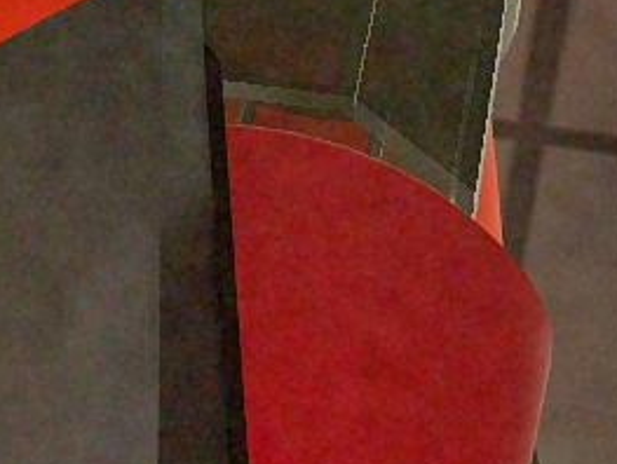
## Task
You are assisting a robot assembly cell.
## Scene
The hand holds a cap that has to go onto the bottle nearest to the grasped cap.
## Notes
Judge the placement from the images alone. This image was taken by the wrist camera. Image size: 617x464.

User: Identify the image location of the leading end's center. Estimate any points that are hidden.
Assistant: [287, 276]

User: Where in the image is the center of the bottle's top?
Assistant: [266, 215]

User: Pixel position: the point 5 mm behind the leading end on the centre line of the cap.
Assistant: [266, 346]

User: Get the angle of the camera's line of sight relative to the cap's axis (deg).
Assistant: 57°

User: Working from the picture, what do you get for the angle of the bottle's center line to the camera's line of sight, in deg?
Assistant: 55°

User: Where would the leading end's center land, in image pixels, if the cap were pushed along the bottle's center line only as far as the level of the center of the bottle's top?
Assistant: [299, 221]

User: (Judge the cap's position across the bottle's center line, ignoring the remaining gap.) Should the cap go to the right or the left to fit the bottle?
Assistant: It should go to the left.

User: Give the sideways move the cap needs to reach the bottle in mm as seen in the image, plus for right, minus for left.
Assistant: -2.0 mm

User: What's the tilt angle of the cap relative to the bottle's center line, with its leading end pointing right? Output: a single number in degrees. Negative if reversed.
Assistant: 4

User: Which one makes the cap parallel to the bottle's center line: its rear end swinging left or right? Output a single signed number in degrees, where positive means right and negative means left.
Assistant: 4
